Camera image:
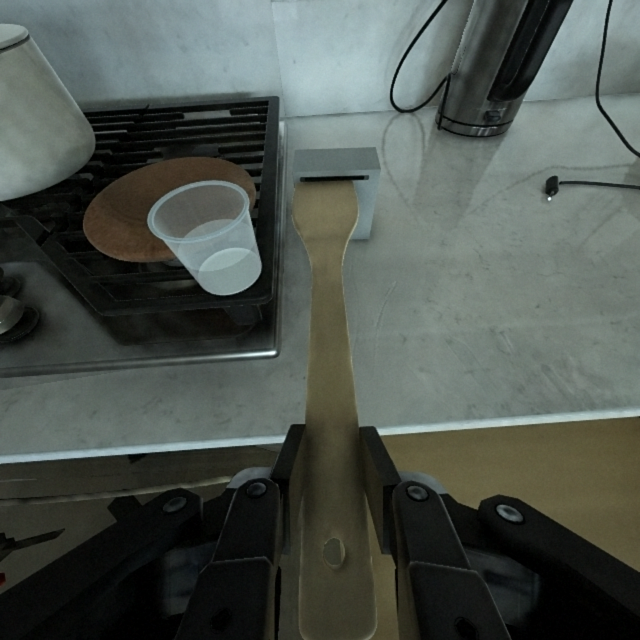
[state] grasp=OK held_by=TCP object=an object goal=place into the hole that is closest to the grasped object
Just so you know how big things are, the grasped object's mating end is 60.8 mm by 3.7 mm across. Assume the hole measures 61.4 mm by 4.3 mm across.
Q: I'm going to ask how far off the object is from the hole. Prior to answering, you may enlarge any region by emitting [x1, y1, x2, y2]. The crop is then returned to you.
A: [200, 120, 450, 370]
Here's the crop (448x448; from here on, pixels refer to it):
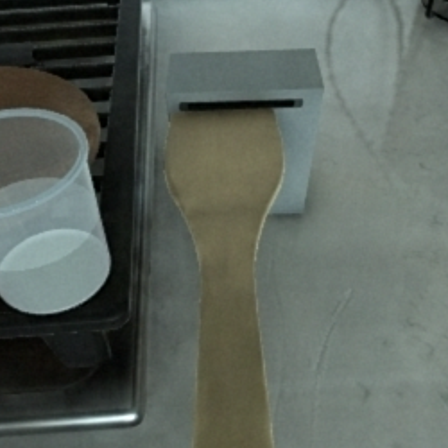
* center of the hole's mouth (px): [240, 105]
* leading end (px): [222, 111]
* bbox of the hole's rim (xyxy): [186, 99, 295, 110]
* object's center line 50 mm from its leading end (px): [223, 158]
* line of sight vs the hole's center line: 28.2°
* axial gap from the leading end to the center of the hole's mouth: 0.6 mm
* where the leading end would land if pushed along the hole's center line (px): [222, 111]

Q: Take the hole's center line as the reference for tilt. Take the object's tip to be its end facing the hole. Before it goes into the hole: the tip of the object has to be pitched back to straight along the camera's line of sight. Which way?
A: Toward the lens

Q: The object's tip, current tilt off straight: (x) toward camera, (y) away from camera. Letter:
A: y

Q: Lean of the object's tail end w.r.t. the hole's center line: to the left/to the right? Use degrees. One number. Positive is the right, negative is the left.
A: 1.0

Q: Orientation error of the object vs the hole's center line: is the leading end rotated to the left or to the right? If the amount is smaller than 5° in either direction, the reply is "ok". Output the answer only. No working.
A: ok

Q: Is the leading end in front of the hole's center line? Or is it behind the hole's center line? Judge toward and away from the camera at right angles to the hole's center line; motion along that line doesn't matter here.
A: behind

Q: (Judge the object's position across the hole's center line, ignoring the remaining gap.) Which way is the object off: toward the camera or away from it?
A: Away from the camera, 2.9 mm.
